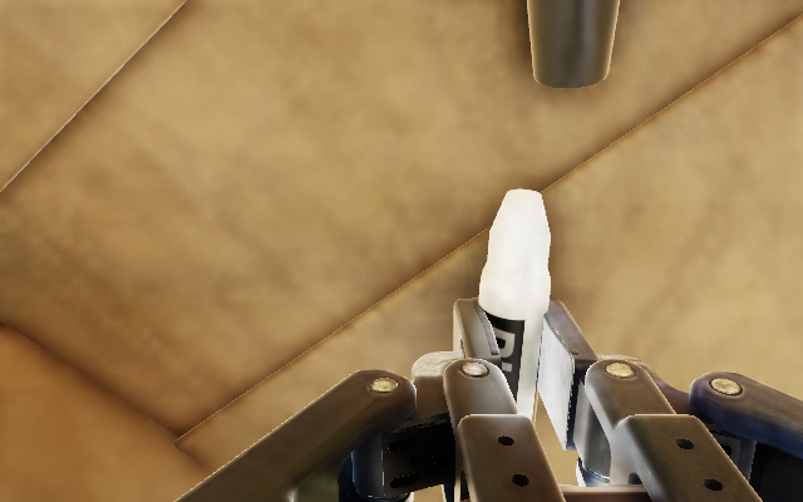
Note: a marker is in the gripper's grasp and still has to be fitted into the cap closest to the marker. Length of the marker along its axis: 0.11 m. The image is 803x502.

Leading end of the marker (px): (523, 194)
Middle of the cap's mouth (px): (570, 75)
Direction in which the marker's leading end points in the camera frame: [0.02, -0.92, -0.40]
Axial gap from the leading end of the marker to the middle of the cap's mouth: 26 mm
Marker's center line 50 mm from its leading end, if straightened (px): (525, 355)
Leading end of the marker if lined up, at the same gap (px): (566, 185)
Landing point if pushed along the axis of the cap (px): (523, 84)
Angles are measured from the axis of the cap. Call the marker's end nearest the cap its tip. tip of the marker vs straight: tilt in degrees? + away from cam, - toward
+10°
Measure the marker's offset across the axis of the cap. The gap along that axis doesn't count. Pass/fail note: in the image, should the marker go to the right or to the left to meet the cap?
To the right
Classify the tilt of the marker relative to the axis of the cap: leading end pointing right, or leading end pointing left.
Right
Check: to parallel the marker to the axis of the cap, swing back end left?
No
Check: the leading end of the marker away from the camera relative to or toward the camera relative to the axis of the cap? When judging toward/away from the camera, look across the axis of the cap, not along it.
Toward
